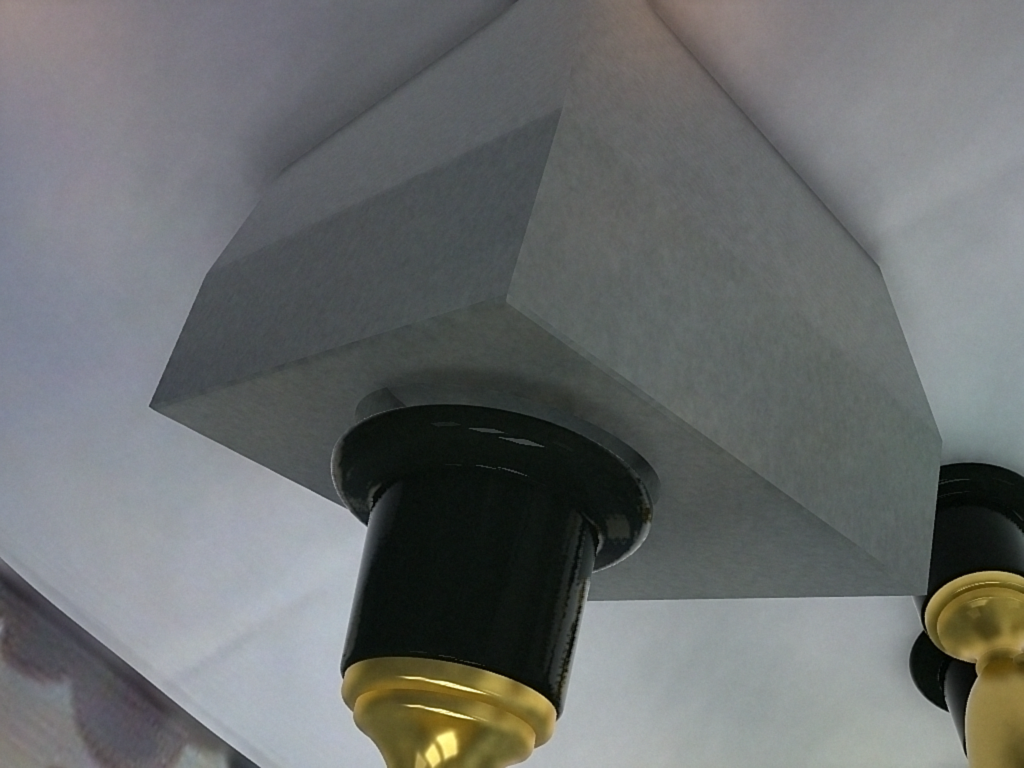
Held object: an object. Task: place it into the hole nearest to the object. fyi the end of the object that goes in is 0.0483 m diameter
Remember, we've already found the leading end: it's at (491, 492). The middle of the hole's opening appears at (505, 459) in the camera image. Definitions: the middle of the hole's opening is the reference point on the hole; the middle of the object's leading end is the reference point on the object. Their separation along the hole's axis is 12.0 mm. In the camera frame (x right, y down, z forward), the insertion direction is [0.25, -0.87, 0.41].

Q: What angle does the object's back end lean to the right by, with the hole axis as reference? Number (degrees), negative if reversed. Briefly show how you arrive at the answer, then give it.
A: Leading end at (491, 492)
30 mm back along its center line: (452, 687)
If it were straight, that would be at (435, 691)
The difference has a component of 15.1 px to the right
At about 7.34 px/mm, that's 15.1 / 7.34 = 2.1 mm
Its back end leans asin(2.1 / 30) = 4° that way, so its leading end points to the left
Answer: 4
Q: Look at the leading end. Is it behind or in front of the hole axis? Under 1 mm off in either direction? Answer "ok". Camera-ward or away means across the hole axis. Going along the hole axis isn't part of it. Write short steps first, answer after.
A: Leading end at (491, 492), hole at (505, 459)
Gap along the axis ≈ 12.0 mm
Pushed straight in, it lands at (511, 420)
Its miss has a component of 38.3 px toward the viewer
Scale that way ≈ 2.31 px/mm
Offset = 38.3 / 2.31 = 16.6 mm
Answer: in front
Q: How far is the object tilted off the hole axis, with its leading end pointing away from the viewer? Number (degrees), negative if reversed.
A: 8
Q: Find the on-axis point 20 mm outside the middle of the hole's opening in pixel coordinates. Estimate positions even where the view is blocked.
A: (474, 572)
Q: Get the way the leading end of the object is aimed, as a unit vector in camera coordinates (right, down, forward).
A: [0.17, -0.83, 0.54]
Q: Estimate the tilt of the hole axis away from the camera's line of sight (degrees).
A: 69
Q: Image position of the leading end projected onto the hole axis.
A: (487, 525)
